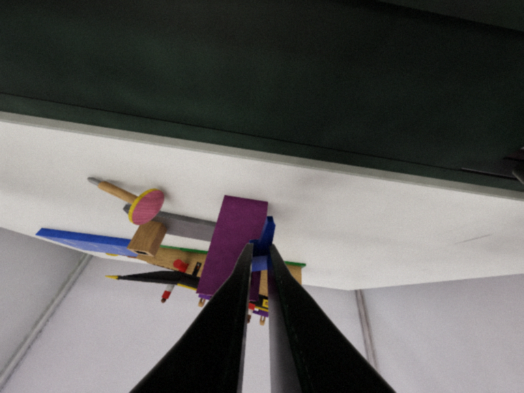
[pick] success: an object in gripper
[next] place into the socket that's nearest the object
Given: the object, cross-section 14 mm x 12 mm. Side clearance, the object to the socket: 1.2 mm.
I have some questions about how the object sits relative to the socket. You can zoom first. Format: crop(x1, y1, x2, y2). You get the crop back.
crop(190, 210, 290, 310)
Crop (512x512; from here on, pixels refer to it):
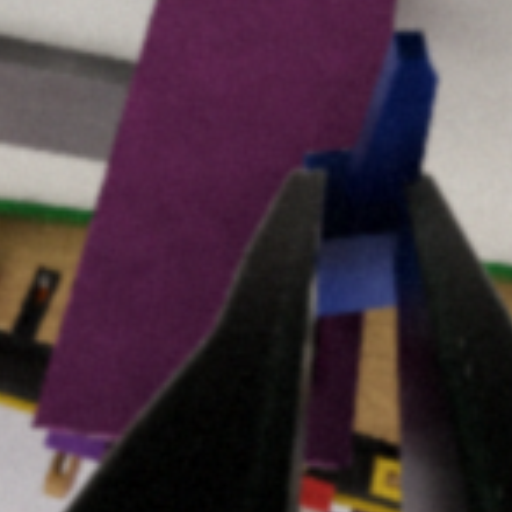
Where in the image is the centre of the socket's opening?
(280, 327)
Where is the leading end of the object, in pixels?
(355, 270)
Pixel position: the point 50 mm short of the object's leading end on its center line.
(368, 91)
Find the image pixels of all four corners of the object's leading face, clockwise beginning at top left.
(306, 236), (394, 226), (406, 305), (312, 317)
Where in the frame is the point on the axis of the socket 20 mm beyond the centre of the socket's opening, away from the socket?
(283, 306)
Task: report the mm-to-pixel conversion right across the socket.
6.4
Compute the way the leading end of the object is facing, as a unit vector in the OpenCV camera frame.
[-0.04, 0.69, 0.73]
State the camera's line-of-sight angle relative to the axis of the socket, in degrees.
7°
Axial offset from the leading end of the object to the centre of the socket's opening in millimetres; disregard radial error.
Unclear when looking along the axis: probably 5 to 20 mm. A side view would settle it.
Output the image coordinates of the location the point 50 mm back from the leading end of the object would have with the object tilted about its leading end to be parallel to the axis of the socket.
(406, 171)
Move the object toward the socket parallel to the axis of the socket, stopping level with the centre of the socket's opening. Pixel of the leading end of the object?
(348, 283)
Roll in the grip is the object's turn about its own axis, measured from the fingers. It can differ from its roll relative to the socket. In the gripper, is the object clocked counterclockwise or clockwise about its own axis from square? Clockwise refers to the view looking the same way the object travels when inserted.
Counterclockwise
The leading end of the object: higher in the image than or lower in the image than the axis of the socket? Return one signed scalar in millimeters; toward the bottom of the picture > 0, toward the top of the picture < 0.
-6.6
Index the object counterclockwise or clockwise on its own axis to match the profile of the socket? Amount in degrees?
Clockwise, 13°
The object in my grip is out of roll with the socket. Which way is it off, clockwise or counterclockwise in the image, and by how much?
Counterclockwise, by 13°.
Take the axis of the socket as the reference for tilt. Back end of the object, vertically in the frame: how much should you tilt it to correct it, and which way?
10°, down
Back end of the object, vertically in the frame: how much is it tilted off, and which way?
10°, up
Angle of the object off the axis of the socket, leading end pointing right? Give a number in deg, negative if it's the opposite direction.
4
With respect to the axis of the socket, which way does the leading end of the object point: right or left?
Right
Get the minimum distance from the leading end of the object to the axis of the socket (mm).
12.6 mm
